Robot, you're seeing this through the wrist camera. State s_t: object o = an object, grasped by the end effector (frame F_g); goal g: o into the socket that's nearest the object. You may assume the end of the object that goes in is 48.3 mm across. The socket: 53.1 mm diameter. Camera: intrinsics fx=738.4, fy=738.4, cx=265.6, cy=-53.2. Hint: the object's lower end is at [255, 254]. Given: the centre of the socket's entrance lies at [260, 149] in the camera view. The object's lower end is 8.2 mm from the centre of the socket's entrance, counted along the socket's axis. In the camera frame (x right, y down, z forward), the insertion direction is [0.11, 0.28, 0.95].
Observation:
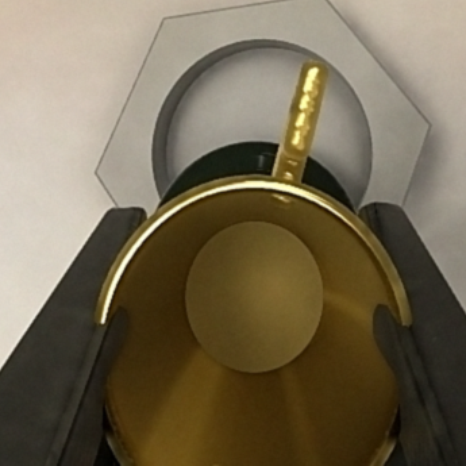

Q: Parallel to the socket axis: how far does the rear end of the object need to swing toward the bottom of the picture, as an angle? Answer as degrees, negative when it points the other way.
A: 1

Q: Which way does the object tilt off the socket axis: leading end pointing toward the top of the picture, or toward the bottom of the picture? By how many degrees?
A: down, 1 degree

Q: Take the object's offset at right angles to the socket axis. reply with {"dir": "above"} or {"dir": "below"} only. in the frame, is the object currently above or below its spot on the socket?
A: {"dir": "below"}

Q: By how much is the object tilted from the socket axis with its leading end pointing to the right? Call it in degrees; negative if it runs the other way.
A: -7
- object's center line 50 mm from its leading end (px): [254, 284]
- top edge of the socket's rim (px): [260, 38]
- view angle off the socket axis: 7 degrees
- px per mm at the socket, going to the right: 4.2
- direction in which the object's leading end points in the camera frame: [-0.01, 0.30, 0.95]
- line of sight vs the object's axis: 5 degrees
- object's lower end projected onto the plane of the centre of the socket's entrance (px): [260, 250]
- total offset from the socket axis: 0.0225 m
